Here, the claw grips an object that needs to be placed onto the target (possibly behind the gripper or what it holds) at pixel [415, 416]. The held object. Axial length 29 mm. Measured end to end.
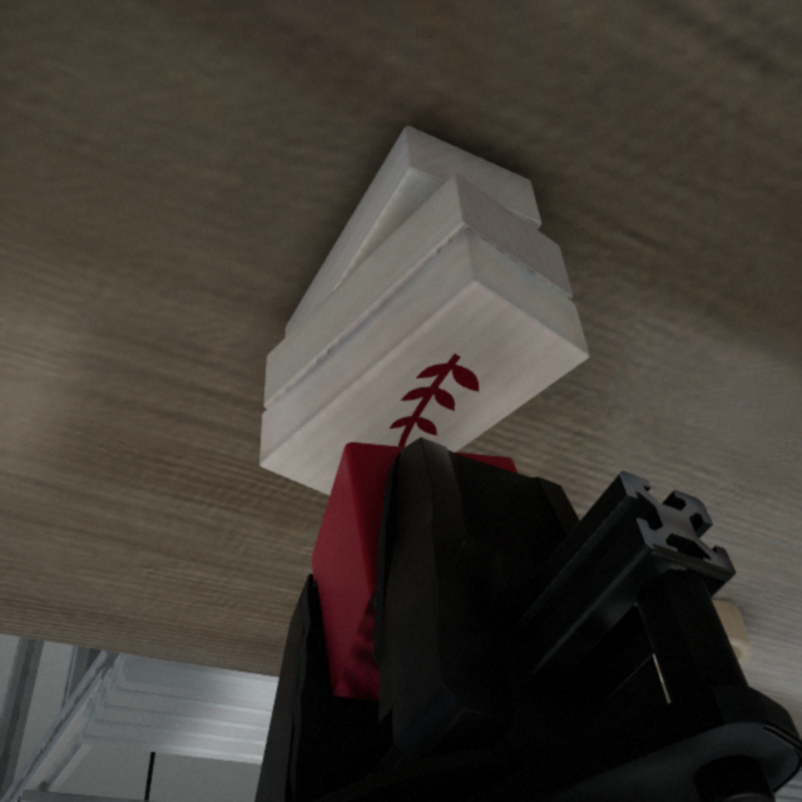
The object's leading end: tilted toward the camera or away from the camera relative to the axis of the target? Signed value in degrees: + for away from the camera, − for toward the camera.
9
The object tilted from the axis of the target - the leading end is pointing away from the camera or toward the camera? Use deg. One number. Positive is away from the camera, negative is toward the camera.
9
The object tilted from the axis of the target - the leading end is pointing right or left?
Left
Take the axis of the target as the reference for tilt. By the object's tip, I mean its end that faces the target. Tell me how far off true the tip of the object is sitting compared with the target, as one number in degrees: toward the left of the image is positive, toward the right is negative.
6°
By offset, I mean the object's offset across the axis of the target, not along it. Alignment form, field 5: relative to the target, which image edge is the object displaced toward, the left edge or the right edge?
Left edge
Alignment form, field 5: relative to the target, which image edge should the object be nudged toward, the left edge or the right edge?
Right edge
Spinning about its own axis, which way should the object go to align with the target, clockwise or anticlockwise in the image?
It should go clockwise.
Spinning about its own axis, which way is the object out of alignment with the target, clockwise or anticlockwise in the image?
It's out anticlockwise.
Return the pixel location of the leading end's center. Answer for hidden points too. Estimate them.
x=409, y=510
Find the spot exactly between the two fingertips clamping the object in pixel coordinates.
x=416, y=540
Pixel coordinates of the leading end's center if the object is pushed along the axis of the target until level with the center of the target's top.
x=401, y=418
